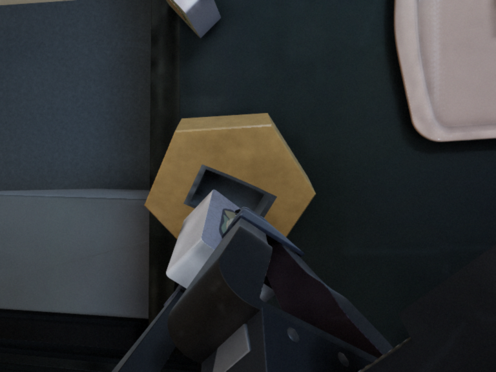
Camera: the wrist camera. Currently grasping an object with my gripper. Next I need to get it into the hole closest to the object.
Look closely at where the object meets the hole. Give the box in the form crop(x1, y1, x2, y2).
crop(150, 120, 310, 280)
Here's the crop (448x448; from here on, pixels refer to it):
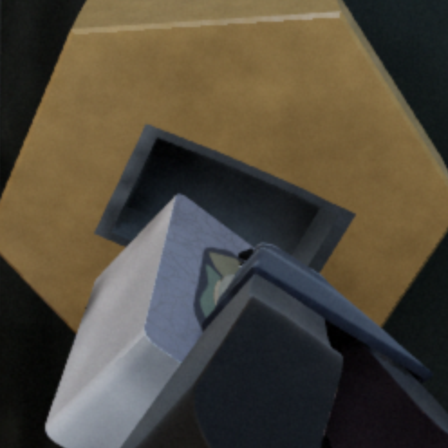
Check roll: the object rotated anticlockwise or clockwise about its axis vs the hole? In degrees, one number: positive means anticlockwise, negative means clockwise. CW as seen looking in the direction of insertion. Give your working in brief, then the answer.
Across its leading end, its midline runs from (136, 233) to (306, 355)
Matched to the hole, that would run from (122, 253) to (322, 337)
So it's rolled about 15° clockwise
So: -15
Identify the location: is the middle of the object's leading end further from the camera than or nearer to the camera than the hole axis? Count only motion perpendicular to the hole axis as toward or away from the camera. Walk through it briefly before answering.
Leading end at (224, 296), hole at (225, 223)
Gap along the axis ≈ 27.8 mm
Pushed straight in, it lands at (226, 213)
Its miss has a component of 10.1 px nearer to the camera
Scale that way ≈ 4.46 px/mm
Offset = 10.1 / 4.46 = 2.3 mm
So: Nearer
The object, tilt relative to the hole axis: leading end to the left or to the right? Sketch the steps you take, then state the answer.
Leading end at (224, 296)
10 mm back along its center line: (220, 333)
If it were straight, that would be at (224, 333)
The difference has a component of 3.5 px to the left
At about 6.43 px/mm, that's 3.5 / 6.43 = 0.5 mm
Its back end leans asin(0.5 / 10) = 3° that way, so its leading end points to the right
So: Right
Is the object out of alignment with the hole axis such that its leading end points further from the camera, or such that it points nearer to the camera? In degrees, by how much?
0°
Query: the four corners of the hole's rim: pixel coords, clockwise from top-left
(158, 135), (340, 213), (285, 303), (110, 234)
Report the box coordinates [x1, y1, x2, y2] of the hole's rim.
[110, 135, 340, 303]
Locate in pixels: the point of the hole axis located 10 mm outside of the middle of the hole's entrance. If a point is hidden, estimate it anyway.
(224, 251)
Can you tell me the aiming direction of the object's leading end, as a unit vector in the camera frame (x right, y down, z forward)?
[0.02, -0.47, 0.88]
